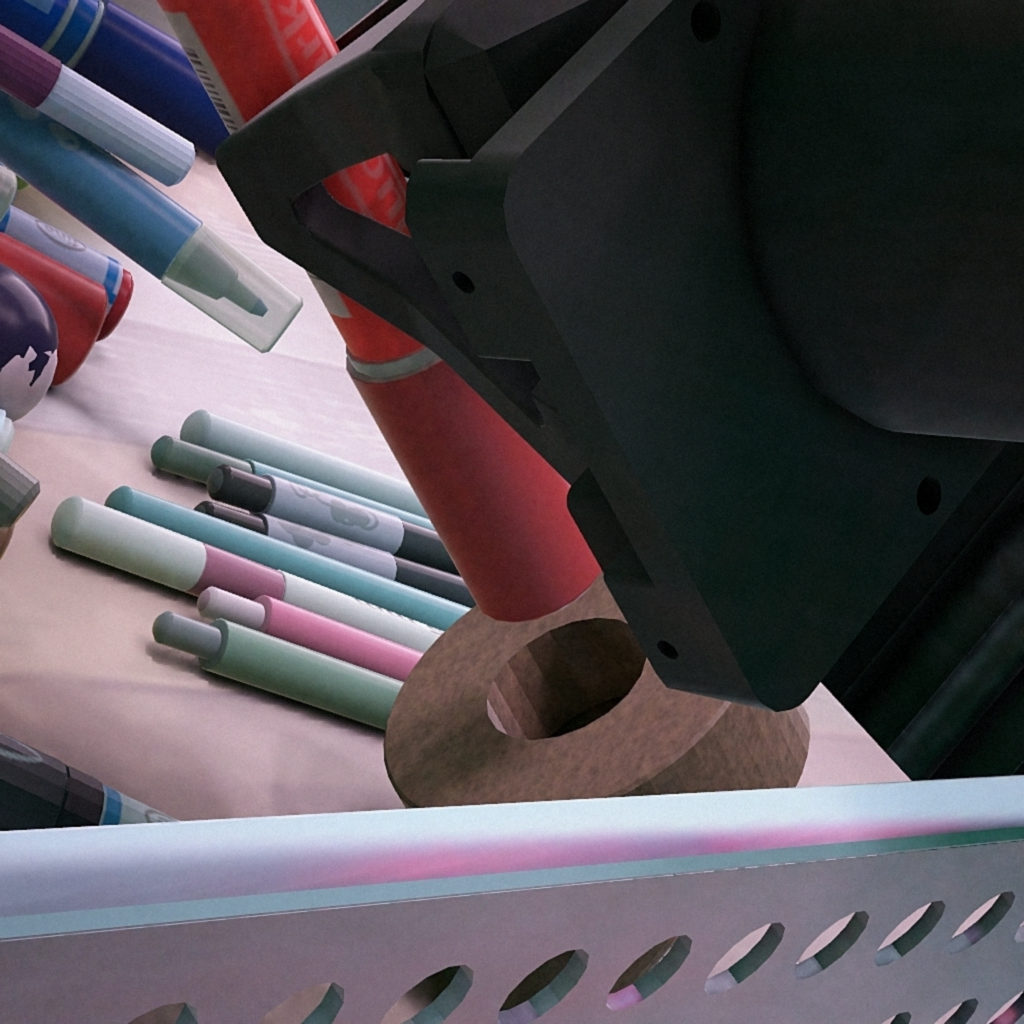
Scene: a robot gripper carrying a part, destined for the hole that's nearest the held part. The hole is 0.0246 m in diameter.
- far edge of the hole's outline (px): (542,633)
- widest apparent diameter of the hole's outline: 173 px
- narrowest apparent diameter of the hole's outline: 100 px
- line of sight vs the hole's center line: 54.4°
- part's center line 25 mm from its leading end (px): (471,442)
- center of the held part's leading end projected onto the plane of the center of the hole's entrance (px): (591,666)
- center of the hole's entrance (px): (566,677)

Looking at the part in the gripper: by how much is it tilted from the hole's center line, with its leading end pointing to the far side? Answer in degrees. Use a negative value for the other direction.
+0.5

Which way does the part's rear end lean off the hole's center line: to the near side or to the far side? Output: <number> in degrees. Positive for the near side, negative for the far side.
+0.5
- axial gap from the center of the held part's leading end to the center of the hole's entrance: 17.3 mm
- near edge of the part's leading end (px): (563,613)

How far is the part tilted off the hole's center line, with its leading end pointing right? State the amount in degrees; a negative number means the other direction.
-0.2

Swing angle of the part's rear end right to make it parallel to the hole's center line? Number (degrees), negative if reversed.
-0.2

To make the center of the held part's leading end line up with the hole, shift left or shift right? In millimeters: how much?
3.9 mm left

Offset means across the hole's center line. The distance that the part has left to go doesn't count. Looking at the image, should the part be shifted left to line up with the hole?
Yes
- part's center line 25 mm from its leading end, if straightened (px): (470,441)
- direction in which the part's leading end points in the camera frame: [0.40, 0.74, 0.54]
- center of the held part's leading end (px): (543,578)
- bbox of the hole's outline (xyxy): [487, 617, 645, 739]
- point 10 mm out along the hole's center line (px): (538,626)
